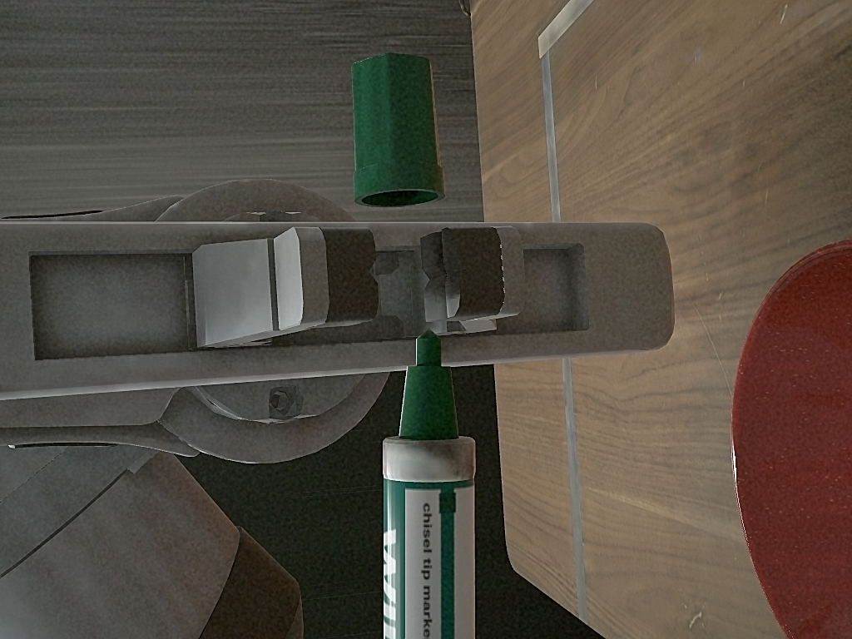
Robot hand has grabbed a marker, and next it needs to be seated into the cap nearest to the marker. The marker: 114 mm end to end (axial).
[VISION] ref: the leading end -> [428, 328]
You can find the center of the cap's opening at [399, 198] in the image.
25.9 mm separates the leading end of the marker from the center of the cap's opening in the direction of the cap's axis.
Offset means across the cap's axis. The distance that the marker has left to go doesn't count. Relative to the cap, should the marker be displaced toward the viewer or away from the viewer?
Away from the viewer
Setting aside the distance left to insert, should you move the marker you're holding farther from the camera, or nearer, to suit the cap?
Farther
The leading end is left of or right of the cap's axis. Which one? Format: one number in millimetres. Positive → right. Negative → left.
3.9
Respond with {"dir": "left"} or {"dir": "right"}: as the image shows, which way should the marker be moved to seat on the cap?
{"dir": "left"}
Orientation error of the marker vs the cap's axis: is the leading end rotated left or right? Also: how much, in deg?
3.6° right
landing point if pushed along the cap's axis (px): [419, 188]
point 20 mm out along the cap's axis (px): [406, 301]
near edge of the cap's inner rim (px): [399, 190]
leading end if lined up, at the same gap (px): [408, 331]
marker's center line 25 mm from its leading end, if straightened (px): [437, 465]
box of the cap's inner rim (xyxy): [361, 190, 438, 206]
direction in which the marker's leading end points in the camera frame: [0.00, -1.00, 0.06]
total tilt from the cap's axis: 3.6°
